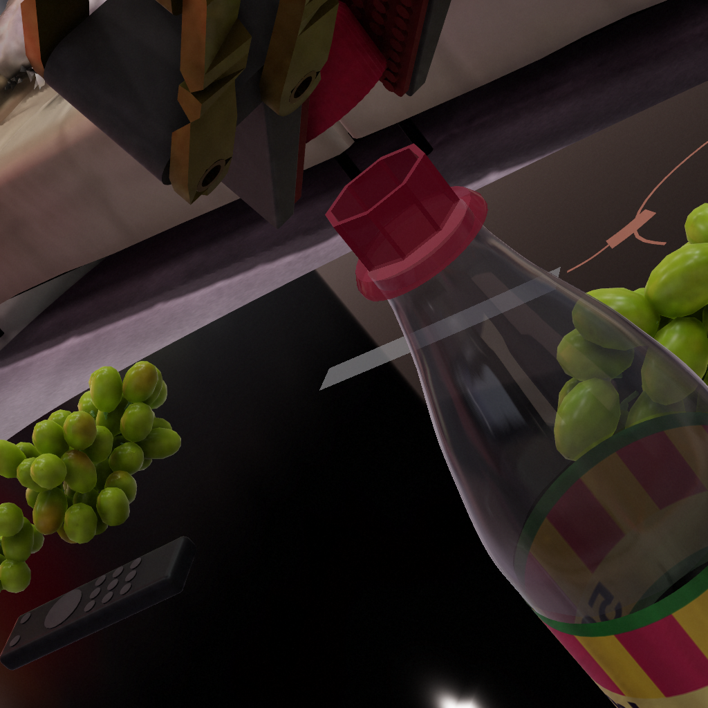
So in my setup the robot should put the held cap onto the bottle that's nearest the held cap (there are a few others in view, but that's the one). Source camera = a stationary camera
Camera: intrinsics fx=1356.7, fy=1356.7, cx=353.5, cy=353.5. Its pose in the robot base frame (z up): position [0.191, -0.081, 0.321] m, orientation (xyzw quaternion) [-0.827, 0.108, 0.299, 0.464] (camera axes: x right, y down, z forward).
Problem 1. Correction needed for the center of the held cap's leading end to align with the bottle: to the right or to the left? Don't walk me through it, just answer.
left
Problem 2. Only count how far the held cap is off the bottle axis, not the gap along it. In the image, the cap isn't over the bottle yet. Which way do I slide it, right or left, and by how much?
Left, 1.5 mm
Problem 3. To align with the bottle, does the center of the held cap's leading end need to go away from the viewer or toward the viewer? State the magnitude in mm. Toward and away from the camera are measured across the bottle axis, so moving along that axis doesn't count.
away, 3.3 mm
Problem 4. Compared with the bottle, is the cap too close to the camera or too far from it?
Too close
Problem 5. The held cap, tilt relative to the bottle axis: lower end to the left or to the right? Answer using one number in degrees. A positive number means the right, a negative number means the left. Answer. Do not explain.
-1
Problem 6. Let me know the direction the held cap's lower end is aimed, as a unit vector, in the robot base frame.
[-0.01, 0.00, -1.00]
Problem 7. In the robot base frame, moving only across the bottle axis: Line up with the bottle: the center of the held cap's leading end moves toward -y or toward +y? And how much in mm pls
+y, 2.7 mm
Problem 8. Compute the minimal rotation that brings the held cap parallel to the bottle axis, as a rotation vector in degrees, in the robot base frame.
[0, -1, 0]
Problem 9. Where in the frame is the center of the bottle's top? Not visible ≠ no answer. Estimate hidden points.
(374, 184)
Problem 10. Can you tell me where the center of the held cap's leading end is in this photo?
(322, 106)
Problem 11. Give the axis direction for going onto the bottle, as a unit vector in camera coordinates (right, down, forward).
[0.59, 0.70, 0.39]
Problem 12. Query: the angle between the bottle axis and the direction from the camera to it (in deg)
72°
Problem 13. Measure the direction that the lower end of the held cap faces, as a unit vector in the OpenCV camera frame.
[0.59, 0.71, 0.39]
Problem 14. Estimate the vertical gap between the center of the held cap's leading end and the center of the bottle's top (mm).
19.9 mm
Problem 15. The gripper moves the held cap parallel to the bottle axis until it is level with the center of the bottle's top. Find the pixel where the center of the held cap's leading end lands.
(383, 184)
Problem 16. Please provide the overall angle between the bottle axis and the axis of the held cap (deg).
1°
